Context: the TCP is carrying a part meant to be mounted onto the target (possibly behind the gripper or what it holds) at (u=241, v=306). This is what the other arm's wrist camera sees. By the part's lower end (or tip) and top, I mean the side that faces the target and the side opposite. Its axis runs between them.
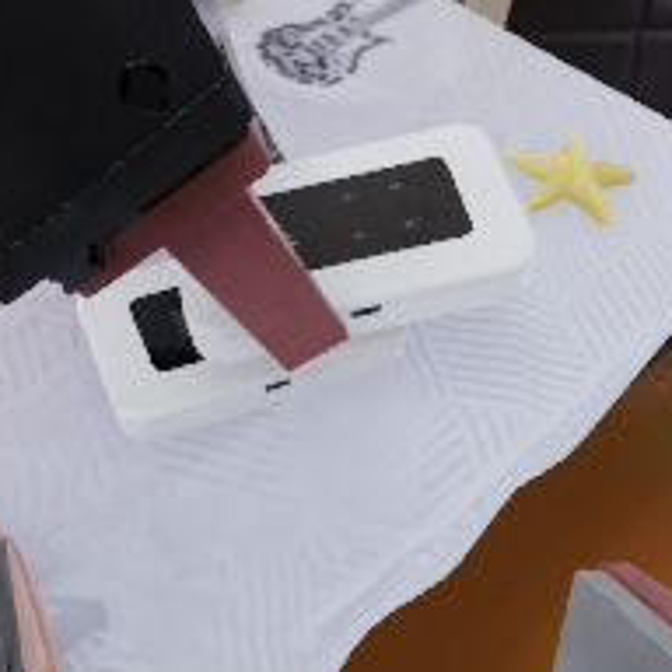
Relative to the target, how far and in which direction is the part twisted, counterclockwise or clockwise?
It's twisted 12° clockwise.
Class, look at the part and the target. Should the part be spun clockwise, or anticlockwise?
anticlockwise
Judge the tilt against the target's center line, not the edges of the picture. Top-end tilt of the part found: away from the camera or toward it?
The top end is tilted 3° toward the camera.
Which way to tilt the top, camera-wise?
Away from the camera.
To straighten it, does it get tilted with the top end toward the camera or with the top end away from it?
Top away
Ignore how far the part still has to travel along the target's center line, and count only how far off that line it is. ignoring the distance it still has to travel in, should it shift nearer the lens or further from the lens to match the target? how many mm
nearer the lens, 6.1 mm
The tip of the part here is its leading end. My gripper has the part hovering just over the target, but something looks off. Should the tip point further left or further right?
Further left.
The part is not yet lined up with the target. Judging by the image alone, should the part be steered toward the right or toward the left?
Toward the left
